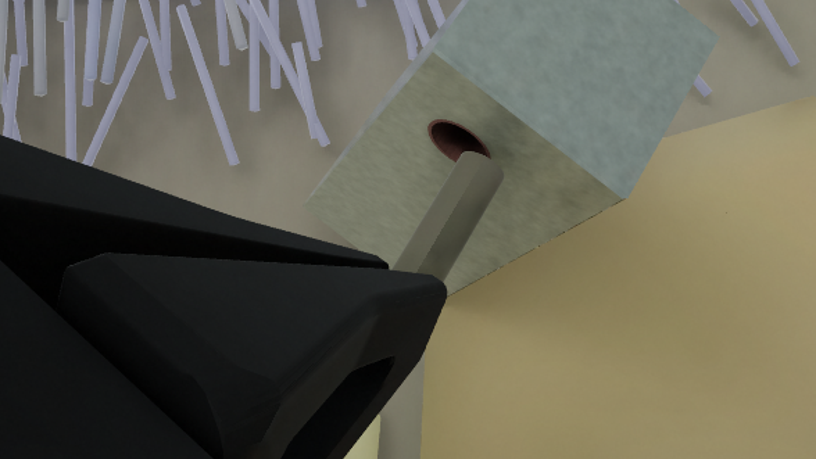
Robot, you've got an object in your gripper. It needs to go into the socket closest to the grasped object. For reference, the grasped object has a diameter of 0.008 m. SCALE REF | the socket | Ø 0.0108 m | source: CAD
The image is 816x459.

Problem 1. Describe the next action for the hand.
Tilt the object's rear end 3 degrees left and 6 degrees closer to the camera, pivoting on its leading end. Shift the object 5 mm left and 5 mm farther from the camera. Then slide it straight in.
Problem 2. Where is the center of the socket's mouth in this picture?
[459, 144]
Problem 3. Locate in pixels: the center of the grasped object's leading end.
[483, 164]
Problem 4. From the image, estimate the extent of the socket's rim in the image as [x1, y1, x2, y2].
[431, 122, 487, 166]
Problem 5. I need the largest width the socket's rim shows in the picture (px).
65
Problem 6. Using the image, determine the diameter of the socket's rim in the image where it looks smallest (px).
31
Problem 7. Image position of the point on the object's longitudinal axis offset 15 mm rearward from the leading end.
[438, 240]
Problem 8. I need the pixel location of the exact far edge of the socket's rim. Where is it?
[450, 157]
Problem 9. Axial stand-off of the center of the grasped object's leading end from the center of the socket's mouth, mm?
3 mm
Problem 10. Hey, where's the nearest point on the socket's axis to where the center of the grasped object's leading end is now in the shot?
[449, 158]
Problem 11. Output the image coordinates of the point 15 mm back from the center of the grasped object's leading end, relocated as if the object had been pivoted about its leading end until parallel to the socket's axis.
[437, 235]
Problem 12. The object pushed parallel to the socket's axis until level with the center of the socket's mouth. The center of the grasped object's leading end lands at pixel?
[492, 150]
